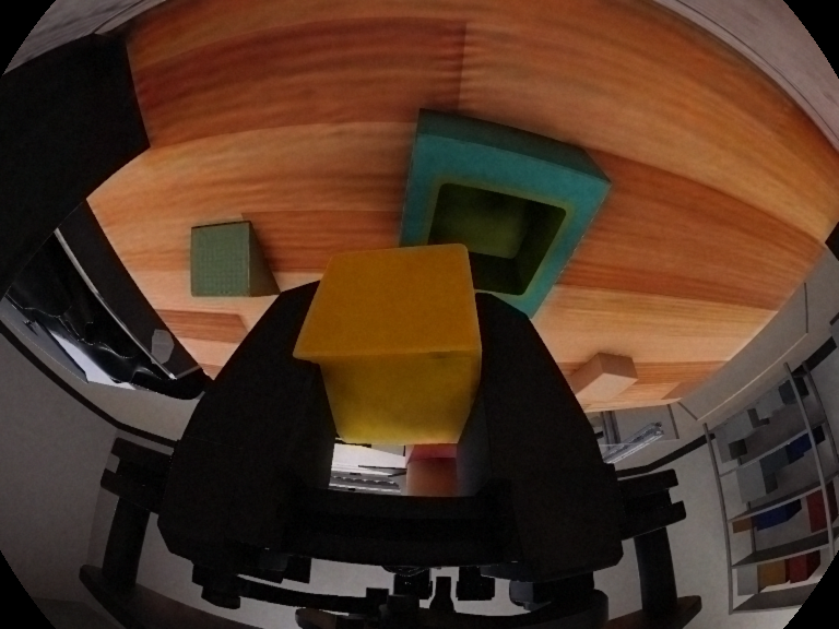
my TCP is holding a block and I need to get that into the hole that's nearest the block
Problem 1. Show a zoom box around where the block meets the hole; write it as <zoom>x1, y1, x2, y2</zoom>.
<zoom>230, 80, 670, 520</zoom>
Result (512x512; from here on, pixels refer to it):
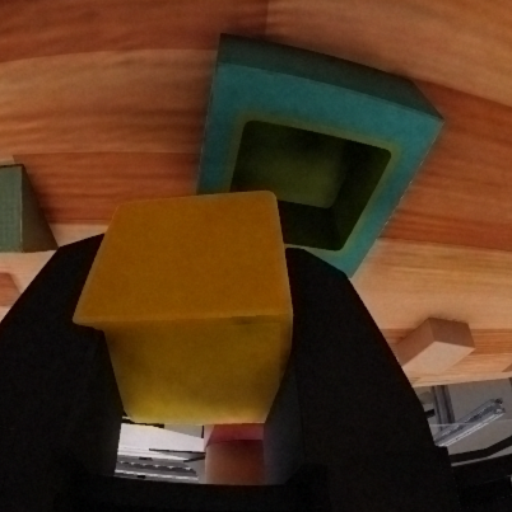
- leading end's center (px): (204, 257)
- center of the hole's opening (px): (301, 194)
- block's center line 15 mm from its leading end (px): (198, 313)
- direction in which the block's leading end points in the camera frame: [0.03, -0.68, 0.73]
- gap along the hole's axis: 19 mm
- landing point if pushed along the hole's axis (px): (209, 195)
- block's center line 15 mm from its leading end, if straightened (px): (198, 321)
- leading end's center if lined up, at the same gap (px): (311, 255)
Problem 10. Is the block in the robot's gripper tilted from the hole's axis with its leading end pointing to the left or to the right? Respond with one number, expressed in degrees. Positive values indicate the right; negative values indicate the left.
-1
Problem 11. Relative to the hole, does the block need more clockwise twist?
Yes.
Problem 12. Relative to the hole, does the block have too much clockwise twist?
No.
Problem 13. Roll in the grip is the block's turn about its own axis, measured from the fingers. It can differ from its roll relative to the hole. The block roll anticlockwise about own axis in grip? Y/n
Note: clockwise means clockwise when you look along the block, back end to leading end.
yes
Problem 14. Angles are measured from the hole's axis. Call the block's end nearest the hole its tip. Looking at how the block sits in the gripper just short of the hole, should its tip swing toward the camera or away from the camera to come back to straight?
Its tip should swing 8° toward the camera.
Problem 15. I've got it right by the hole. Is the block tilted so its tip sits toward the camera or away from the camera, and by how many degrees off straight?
Tip away from the camera, 8°
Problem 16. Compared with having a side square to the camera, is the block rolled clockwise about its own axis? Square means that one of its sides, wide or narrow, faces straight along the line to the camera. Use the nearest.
no
